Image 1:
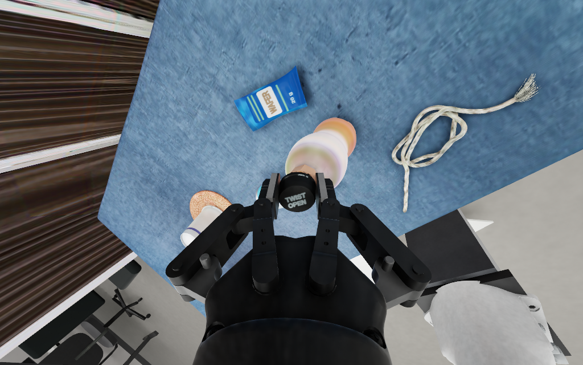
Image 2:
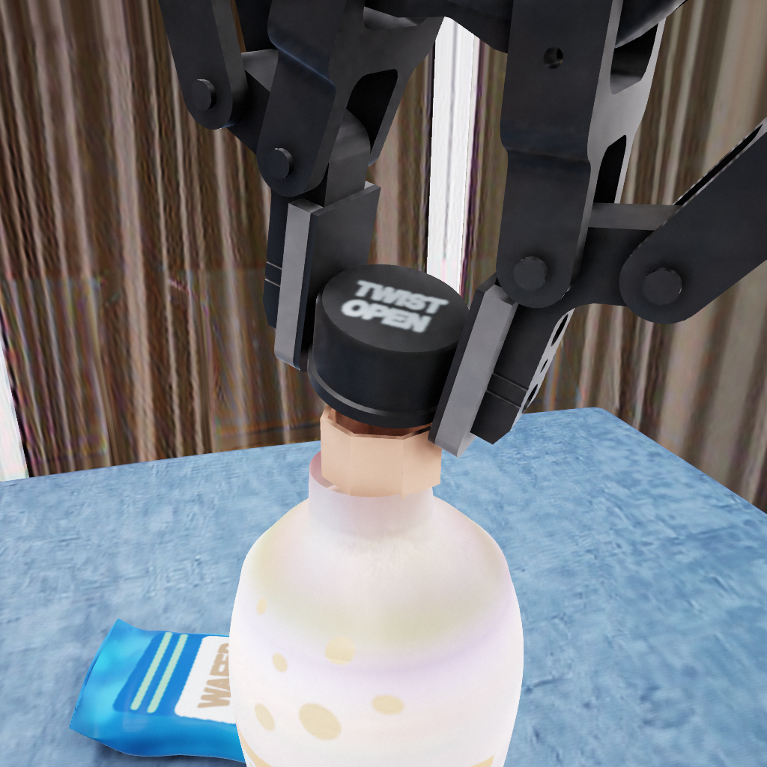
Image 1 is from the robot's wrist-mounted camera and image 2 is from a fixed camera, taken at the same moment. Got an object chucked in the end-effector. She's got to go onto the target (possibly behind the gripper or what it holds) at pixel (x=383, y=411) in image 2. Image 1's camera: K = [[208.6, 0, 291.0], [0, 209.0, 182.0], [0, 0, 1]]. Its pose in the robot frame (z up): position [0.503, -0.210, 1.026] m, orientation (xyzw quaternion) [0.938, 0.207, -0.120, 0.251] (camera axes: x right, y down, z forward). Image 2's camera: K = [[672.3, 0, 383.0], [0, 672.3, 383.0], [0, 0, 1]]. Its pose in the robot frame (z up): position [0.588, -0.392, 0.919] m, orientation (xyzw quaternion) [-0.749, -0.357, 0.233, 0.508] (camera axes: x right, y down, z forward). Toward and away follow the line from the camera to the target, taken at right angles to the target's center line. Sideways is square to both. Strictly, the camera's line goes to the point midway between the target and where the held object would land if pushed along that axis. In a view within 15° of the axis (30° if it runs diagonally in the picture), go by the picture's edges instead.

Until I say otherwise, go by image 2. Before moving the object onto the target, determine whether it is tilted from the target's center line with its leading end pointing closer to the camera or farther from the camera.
Farther
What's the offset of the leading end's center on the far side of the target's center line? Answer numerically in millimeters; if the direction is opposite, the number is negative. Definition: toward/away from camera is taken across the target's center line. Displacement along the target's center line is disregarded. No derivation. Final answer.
0.6
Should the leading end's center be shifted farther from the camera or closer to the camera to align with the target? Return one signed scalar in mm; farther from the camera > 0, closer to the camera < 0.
-0.6
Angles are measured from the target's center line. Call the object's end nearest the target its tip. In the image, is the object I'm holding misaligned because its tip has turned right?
No
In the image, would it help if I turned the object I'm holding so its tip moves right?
Yes
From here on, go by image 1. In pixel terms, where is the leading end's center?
[297, 186]
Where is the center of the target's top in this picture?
[300, 183]
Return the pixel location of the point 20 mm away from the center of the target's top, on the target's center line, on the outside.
[293, 193]
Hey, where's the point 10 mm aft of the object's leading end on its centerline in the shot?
[297, 194]
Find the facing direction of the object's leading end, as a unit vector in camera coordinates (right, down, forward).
[0.04, -0.63, 0.78]
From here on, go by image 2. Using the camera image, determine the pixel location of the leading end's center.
[385, 372]
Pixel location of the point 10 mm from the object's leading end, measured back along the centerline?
[392, 334]
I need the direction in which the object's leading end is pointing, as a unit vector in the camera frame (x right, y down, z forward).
[-0.15, 0.74, 0.65]
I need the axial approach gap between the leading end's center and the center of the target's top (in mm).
8.7
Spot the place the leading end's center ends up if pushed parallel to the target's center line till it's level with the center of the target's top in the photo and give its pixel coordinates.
[384, 410]
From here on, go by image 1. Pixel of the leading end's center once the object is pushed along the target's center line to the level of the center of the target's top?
[300, 182]
